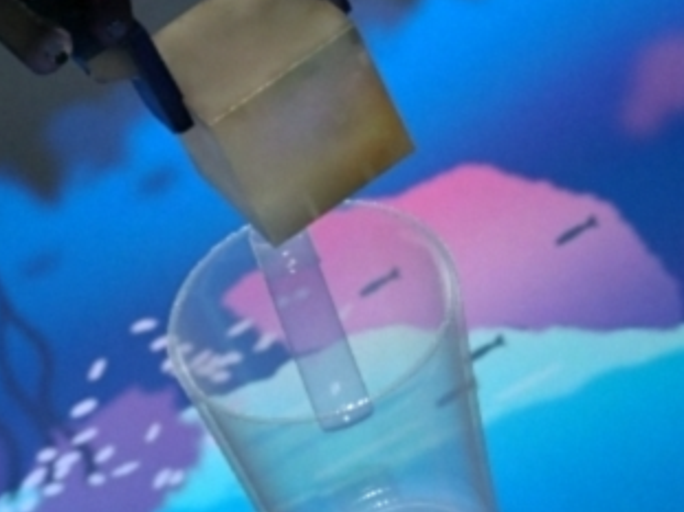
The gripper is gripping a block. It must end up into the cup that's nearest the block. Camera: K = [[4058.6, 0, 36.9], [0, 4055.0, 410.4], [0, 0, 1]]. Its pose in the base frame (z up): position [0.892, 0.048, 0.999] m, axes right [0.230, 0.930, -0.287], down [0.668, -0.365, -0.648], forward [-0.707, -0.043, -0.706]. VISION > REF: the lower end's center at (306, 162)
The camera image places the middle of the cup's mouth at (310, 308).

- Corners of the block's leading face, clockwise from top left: (196, 173), (335, 77), (418, 150), (275, 250)
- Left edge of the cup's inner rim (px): (175, 355)
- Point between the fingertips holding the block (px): (254, 69)
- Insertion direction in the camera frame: [0.29, 0.65, 0.71]
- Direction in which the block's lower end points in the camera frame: [0.40, 0.67, 0.62]
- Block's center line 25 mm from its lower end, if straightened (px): (285, 101)
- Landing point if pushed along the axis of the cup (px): (357, 310)
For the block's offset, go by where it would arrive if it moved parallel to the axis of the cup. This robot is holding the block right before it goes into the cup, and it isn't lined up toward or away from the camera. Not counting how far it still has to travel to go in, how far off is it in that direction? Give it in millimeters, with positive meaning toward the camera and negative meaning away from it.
+7.5 mm
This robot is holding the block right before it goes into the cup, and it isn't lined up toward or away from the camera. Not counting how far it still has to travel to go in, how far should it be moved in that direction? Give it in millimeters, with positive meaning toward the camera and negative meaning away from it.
-7.5 mm
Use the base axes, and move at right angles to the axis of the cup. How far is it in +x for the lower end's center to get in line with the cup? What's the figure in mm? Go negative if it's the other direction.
-8.1
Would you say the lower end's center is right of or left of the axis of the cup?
Right
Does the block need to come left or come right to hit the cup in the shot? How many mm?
Left, 13.0 mm
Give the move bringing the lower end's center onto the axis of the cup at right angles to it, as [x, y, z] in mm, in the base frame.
[-8.1, -12.7, 0.0]
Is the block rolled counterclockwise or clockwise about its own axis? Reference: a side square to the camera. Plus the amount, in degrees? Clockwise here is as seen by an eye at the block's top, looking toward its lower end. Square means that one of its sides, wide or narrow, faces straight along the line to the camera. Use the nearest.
12 deg counterclockwise
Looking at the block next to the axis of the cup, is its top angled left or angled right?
Left
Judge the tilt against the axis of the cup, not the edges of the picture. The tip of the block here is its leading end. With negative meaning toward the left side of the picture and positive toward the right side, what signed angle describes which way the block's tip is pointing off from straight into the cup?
+6°
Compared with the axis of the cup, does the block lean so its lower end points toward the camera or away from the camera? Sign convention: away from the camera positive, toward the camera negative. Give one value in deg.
-5
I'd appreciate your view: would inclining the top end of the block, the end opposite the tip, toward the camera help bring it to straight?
Yes
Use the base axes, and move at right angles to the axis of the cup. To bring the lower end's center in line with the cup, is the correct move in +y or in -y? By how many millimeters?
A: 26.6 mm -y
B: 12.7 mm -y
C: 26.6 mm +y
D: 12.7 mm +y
B
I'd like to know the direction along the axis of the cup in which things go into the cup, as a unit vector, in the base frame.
[0.00, 0.00, -1.00]
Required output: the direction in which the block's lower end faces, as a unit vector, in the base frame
[0.10, 0.10, -0.99]
